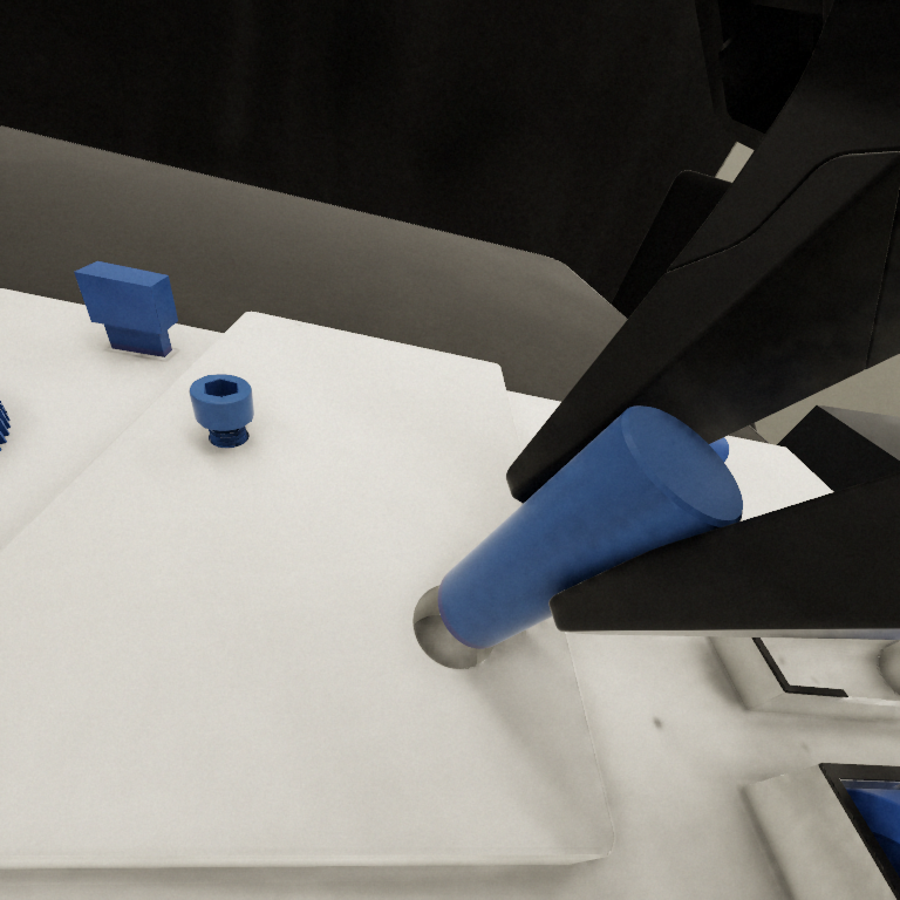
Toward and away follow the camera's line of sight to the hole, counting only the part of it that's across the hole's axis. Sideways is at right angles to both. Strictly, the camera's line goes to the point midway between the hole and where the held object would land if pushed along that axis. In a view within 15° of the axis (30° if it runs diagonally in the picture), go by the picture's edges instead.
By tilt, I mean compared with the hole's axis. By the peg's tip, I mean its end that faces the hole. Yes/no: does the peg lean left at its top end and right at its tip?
no
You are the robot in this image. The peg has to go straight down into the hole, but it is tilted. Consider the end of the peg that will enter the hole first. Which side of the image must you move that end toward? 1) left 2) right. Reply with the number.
2
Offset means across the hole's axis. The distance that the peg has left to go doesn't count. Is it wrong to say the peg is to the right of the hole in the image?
No
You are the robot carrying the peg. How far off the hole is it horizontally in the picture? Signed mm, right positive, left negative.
+2 mm
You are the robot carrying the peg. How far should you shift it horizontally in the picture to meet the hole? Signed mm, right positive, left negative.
-2 mm
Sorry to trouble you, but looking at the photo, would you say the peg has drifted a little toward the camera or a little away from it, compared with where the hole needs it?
away
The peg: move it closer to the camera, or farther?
Closer
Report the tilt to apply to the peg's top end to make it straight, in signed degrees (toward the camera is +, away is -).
-2.7°
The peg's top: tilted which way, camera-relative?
Toward the camera.
